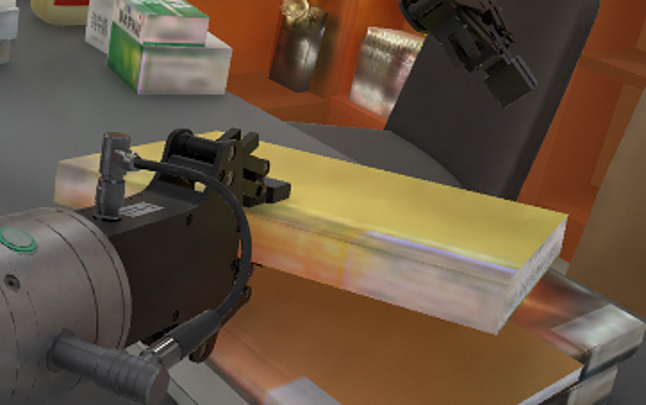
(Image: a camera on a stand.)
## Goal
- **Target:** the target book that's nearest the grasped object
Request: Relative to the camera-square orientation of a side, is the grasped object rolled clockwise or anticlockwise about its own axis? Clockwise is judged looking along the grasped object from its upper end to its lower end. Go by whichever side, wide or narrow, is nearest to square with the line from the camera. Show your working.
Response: Across its lower end, its midline runs from [143, 181] to [533, 288]
Square to the camera, that would run from [112, 195] to [534, 264]
So it's rolled about 21° clockwise
=> clockwise
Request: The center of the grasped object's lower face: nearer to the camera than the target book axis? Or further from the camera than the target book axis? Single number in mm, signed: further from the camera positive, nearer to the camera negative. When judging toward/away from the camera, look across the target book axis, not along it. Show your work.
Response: Lower end at [320, 229], target book at [313, 292]
Gap along the axis ≈ 26.8 mm
Pushed straight on, it lands at [309, 277]
Its miss has a component of 13.7 px further from the camera
Scale that way ≈ 0.98 px/mm
Offset = 13.7 / 0.98 = 14.0 mm
=> +14.0
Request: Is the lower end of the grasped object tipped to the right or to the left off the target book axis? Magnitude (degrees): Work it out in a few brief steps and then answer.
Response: Lower end at [320, 229]
20 mm back along its center line: [326, 190]
If it were straight, that would be at [328, 193]
The difference has a component of 2.5 px to the left
At about 2.06 px/mm, that's 2.5 / 2.06 = 1.2 mm
Its upper end leans asin(1.2 / 20) = 3° that way, so its lower end points to the right
=> right, 3 degrees
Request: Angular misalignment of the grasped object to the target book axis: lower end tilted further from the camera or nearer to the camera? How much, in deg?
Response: nearer, 10 degrees
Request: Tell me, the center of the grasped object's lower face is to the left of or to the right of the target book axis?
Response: left
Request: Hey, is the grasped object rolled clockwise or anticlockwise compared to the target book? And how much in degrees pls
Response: anticlockwise, 19 degrees
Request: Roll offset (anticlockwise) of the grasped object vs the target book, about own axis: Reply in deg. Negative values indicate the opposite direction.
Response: +19
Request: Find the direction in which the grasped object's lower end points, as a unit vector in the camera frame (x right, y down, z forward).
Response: [-0.15, 0.98, 0.16]
